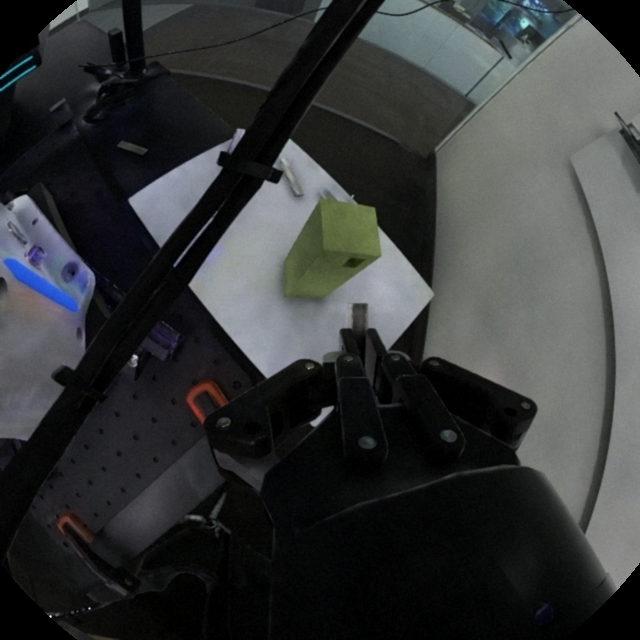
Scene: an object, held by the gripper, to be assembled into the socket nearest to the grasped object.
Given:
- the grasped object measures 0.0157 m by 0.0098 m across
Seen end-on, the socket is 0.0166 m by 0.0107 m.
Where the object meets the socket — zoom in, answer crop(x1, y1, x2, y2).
crop(260, 240, 400, 380)
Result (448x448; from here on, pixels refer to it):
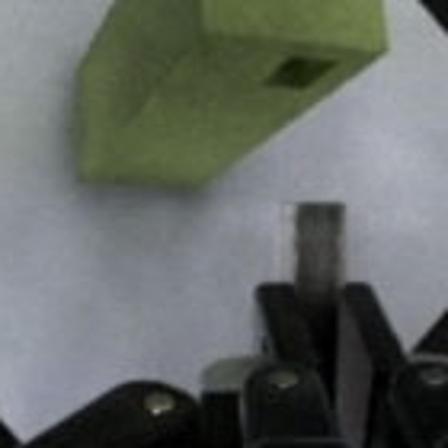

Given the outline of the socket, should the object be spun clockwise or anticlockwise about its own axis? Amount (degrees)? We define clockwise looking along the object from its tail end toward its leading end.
clockwise, 9°

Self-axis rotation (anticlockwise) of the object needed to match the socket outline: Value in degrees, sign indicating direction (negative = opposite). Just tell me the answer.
-9

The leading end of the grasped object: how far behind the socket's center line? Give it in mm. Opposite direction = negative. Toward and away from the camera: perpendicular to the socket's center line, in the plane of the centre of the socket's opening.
0.1

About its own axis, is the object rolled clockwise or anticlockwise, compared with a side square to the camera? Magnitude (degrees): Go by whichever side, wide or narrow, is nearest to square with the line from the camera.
clockwise, 17°

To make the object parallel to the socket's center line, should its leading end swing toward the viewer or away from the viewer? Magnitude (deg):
away, 10°

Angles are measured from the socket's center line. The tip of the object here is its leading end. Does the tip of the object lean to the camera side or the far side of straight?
It leans to the camera side, by 10°.
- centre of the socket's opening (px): (298, 73)
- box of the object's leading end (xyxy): [274, 200, 346, 203]
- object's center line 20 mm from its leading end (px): (308, 305)
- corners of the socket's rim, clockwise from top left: (258, 85), (291, 56), (341, 61), (304, 90)
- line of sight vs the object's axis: 88°
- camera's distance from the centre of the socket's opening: 17.9 cm
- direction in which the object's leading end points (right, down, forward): [0.01, -1.00, -0.02]
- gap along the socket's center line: 26.5 mm
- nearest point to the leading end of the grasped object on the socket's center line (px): (309, 201)
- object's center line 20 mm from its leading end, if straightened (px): (316, 304)
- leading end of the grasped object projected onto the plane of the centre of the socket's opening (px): (298, 74)
